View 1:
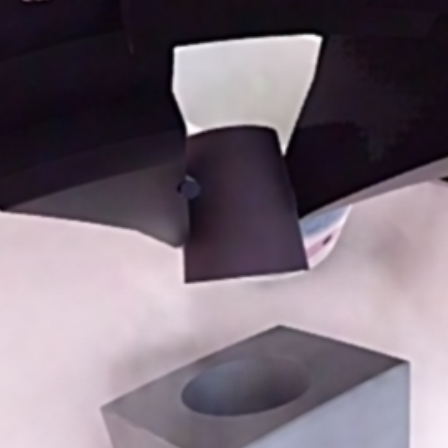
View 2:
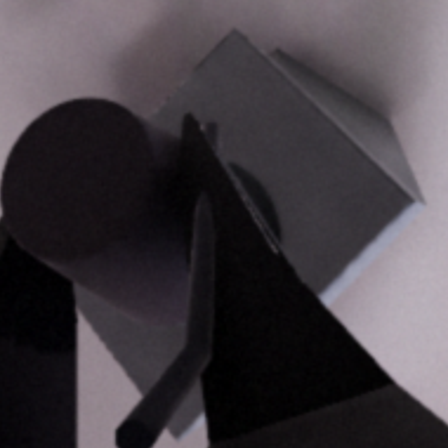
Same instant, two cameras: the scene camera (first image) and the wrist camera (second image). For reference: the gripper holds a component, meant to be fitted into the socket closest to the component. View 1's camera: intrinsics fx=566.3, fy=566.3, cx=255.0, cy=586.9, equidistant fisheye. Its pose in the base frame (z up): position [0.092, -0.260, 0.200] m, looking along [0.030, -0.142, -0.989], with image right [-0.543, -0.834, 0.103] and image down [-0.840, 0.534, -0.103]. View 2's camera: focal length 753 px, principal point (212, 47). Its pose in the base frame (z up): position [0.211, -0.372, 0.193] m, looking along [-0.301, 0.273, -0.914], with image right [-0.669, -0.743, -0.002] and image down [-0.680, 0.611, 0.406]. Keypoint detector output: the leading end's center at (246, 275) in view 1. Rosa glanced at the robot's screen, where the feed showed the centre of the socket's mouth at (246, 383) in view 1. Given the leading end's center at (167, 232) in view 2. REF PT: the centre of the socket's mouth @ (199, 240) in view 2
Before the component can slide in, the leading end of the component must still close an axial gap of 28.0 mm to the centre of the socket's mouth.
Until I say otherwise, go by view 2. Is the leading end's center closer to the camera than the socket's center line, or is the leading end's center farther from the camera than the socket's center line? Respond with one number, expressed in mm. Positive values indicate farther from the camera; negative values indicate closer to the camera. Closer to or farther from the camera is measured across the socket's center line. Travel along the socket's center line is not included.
-4.2
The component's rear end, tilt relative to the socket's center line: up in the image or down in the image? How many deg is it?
up, 12 degrees
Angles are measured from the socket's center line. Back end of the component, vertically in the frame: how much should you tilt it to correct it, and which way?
12°, down
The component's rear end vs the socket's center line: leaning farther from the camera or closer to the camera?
closer
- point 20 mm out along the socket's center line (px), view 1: (233, 310)
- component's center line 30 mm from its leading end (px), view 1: (231, 154)
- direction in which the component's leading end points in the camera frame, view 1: [0.11, 0.83, 0.55]
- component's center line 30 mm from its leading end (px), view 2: (89, 185)
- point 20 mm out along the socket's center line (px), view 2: (162, 242)
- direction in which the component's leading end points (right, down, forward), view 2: [0.29, 0.42, 0.86]
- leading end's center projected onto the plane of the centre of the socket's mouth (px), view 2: (219, 230)
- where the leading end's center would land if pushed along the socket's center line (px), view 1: (263, 379)
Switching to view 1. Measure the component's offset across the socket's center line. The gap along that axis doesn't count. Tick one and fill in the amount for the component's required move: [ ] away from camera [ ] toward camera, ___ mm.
Toward camera, 1.3 mm
